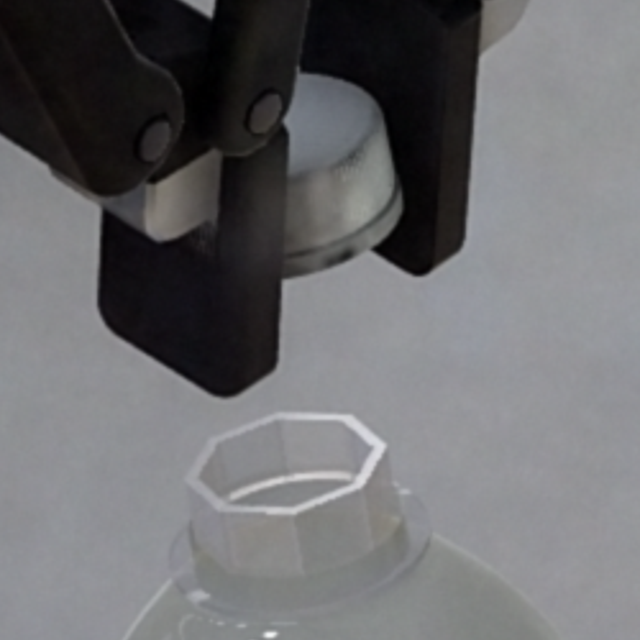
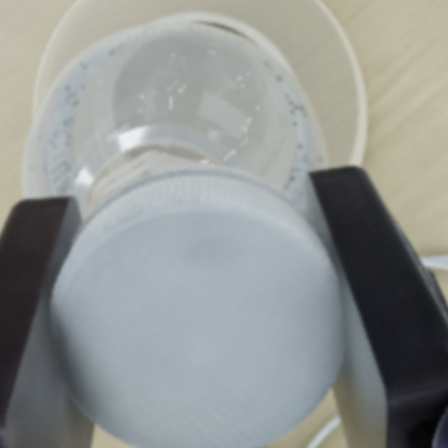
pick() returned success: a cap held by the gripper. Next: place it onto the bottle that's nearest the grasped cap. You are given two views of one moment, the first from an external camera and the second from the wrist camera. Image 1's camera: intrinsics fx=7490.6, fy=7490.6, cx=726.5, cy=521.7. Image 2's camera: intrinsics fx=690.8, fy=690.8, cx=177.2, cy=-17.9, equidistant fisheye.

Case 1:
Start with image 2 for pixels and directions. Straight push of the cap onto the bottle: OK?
Not yet. Shift the cap 5.9 mm left and 3.0 mm away from the camera. Then guide it straight on.
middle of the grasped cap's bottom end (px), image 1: x=277, y=221
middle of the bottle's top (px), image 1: x=285, y=462
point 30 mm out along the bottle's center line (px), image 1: x=245, y=235
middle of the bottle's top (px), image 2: x=158, y=237
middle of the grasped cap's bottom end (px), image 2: x=198, y=294
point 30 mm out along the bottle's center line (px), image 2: x=137, y=318
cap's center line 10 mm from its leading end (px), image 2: x=197, y=333
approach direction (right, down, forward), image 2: [0.05, 0.07, 1.00]
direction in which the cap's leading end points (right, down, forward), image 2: [0.04, 0.08, 1.00]
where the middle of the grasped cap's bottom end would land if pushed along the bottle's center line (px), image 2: x=201, y=223
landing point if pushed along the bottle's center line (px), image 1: x=314, y=433
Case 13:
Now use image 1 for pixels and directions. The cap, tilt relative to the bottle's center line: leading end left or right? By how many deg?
0°
